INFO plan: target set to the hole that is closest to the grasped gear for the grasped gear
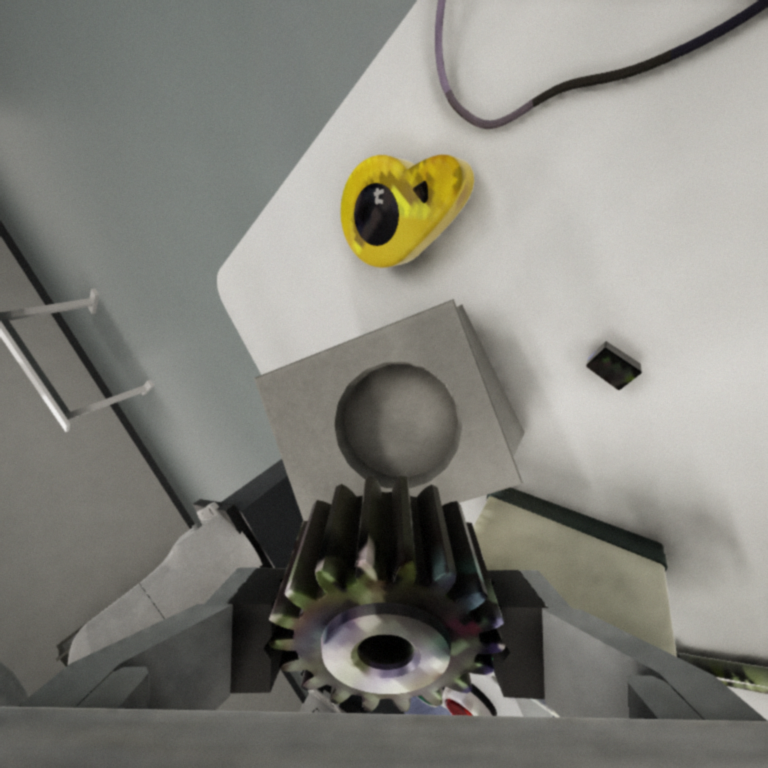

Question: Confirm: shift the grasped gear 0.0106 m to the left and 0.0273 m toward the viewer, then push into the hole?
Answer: Not yet. Swing the grasped gear's tail end 13° to the left and 17° toward the viewer, pivoting on its leading end. Then make that move, and slide it straight in.
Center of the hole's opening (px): (396, 425)
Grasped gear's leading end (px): (386, 546)
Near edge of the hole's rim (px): (417, 364)
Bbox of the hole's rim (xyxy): [335, 362, 460, 488]
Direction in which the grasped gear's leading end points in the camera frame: [0.02, -0.35, 0.94]
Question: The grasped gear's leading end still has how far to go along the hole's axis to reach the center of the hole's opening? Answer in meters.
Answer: Can't tell exactly from nearly end-on: probably 0.0350 to 0.0490 m. A look from the side would settle it.
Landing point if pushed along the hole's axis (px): (398, 496)
